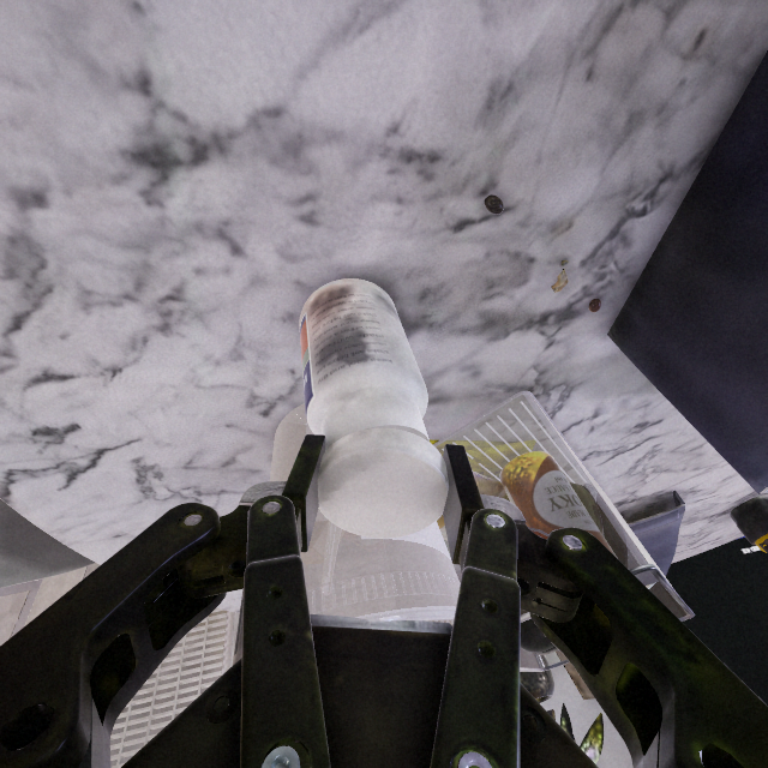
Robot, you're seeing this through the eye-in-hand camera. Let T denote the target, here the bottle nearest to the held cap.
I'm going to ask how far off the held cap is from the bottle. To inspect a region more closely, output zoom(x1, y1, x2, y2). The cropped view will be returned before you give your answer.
zoom(280, 360, 470, 550)
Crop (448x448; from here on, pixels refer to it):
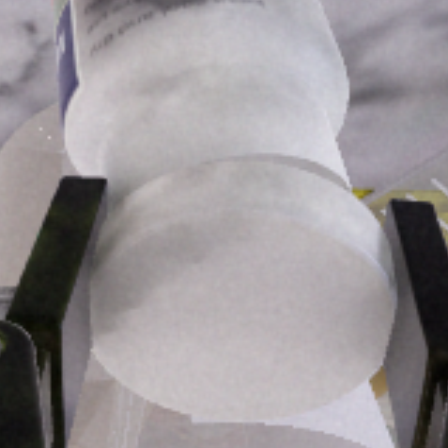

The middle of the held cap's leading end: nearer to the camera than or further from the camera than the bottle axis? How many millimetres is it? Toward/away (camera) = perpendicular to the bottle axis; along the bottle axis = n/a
nearer, 1 mm

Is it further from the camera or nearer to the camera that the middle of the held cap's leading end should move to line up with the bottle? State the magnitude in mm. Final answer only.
further, 1 mm

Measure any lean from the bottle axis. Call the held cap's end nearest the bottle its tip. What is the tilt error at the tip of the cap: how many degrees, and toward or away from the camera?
11° away from the camera

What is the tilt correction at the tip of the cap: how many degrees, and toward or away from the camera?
11° toward the camera

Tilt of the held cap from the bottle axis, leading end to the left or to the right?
right
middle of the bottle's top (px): [234, 237]
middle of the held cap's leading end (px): [241, 273]
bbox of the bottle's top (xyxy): [106, 153, 355, 307]
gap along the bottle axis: 7 mm
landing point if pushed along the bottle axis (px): [233, 235]
